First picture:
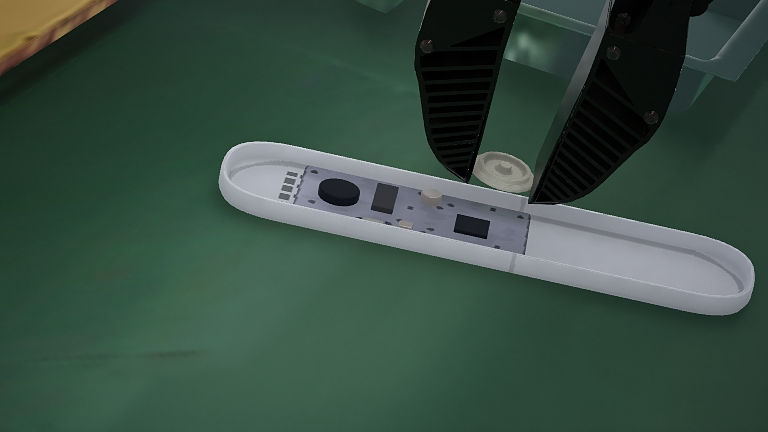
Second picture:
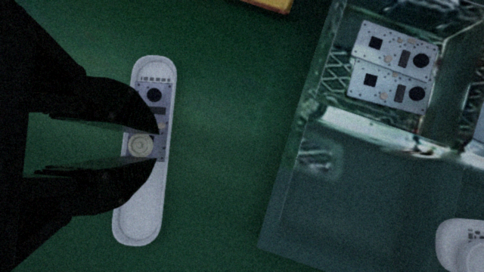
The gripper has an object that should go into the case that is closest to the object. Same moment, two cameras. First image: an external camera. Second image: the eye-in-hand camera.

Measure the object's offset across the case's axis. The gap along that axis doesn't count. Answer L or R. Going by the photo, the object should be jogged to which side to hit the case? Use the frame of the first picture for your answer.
L
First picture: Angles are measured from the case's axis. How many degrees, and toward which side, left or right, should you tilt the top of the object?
6 degrees, left
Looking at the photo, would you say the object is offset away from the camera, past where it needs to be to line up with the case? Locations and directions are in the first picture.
Yes
